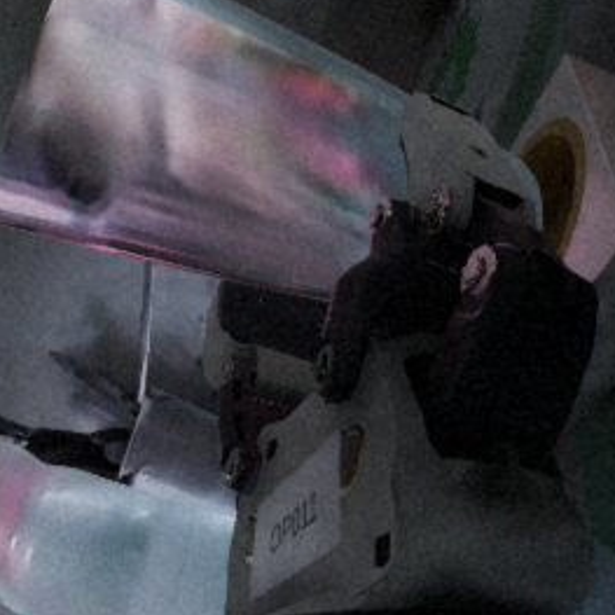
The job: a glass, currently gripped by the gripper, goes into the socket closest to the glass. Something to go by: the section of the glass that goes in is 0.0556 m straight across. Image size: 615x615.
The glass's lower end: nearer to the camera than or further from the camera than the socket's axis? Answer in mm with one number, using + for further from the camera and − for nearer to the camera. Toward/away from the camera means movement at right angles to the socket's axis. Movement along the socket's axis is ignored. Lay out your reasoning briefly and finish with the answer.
Leading end at [483, 240], socket at [525, 222]
Gap along the axis ≈ 12.2 mm
Pushed straight in, it lands at [519, 252]
Its miss has a component of 4.7 px nearer to the camera
Scale that way ≈ 1.24 px/mm
Offset = 4.7 / 1.24 = 3.8 mm
=> -3.8

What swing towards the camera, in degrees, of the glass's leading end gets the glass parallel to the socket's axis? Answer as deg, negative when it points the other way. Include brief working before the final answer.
If it were straight, the glass would be seen about 71° from end-on
It's seen about 53° from end-on
Its rear end leans 71 - 53 = 18° nearer to the camera, so its leading end points further from the camera
=> 18

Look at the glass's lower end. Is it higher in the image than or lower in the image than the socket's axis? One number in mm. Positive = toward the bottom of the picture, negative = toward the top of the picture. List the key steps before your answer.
Leading end at [483, 240], socket at [525, 222]
Gap along the axis ≈ 12.2 mm
Pushed straight in, it lands at [519, 252]
Its miss has a component of 30.2 px toward the bottom of the picture
Scale that way ≈ 3.3 px/mm
Offset = 30.2 / 3.3 = 9.2 mm
=> 9.2

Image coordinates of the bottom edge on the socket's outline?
[493, 311]

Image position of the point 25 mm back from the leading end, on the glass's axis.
[416, 215]

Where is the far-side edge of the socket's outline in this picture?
[495, 213]

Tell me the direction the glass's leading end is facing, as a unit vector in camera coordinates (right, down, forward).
[0.84, 0.30, 0.46]

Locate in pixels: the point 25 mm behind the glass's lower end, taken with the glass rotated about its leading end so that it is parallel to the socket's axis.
[406, 213]
